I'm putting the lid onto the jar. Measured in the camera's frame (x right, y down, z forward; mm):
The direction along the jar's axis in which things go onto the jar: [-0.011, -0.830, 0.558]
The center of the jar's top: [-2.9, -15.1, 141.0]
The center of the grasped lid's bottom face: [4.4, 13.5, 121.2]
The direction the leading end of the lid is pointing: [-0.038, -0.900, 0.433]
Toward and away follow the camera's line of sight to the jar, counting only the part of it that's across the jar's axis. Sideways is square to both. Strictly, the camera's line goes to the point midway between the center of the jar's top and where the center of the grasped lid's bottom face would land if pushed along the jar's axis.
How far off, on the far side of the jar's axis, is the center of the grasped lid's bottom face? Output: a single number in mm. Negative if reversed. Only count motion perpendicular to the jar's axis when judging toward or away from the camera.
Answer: 0

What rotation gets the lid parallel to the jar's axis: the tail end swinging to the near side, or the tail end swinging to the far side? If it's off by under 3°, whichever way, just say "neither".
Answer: Near side

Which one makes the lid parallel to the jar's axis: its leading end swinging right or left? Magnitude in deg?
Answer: 1° right

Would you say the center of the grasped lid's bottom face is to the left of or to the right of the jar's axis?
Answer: Right
